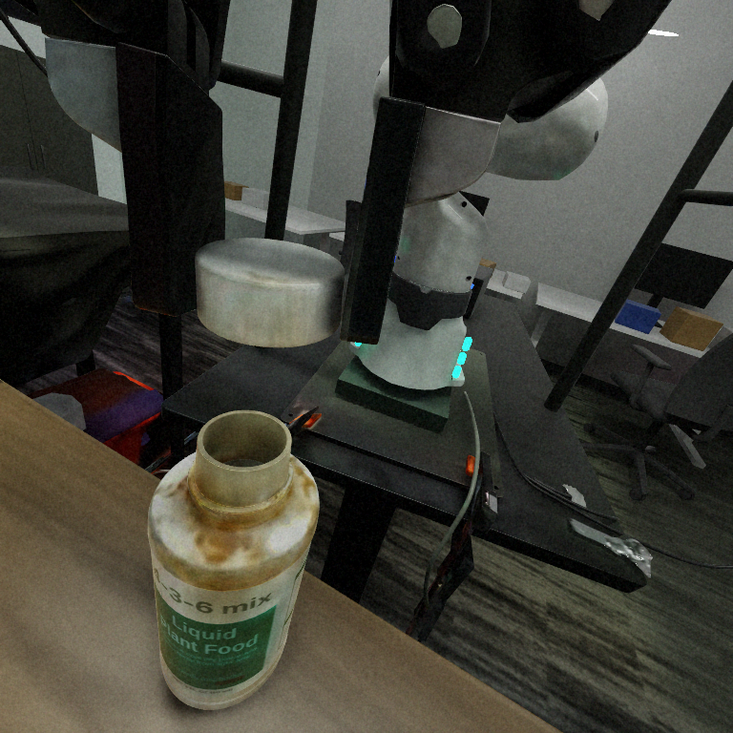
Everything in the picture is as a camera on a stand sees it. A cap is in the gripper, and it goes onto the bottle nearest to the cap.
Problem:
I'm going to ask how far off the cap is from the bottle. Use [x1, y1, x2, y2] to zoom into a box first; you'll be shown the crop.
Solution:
[140, 190, 500, 550]
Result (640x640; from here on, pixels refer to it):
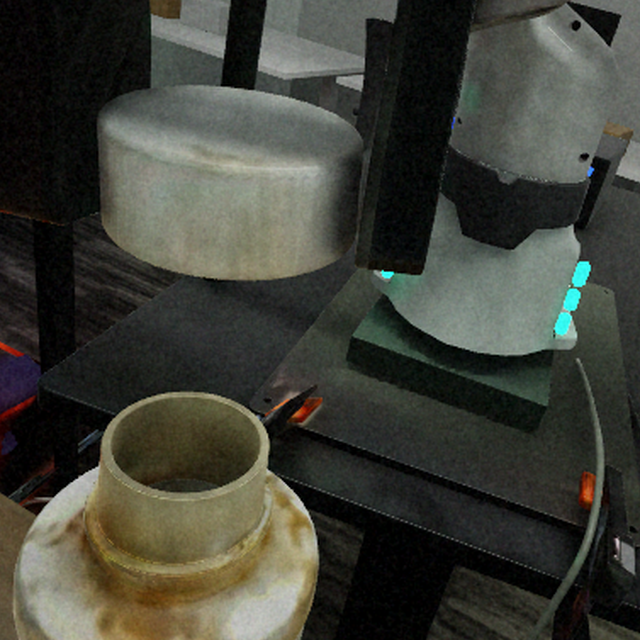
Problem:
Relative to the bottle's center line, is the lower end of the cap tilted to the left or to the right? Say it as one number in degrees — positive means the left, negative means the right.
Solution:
-4
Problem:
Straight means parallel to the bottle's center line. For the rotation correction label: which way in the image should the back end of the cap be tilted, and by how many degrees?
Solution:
Right, 4°
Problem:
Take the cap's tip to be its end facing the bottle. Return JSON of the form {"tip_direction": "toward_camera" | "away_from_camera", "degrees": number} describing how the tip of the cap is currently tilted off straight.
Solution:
{"tip_direction": "away_from_camera", "degrees": 3}
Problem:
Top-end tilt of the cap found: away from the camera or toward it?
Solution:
The top end is tilted 3° toward the camera.
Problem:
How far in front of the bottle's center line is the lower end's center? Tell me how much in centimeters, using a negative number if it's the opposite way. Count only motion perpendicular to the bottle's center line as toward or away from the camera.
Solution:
0.00
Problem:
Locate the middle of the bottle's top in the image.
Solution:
(188, 439)
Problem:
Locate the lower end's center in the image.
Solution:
(234, 221)
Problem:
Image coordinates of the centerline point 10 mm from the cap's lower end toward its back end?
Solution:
(237, 133)
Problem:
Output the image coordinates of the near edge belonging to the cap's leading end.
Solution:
(231, 283)
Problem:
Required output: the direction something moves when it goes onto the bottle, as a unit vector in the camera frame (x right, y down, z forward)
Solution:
[-0.22, 0.85, 0.47]
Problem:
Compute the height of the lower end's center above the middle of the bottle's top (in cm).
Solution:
3.20 cm
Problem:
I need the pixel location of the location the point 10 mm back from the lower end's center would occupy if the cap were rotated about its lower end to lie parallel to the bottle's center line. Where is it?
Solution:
(244, 132)
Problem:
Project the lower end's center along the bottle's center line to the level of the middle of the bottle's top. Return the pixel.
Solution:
(211, 439)
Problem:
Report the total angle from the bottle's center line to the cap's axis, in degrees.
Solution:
5 degrees
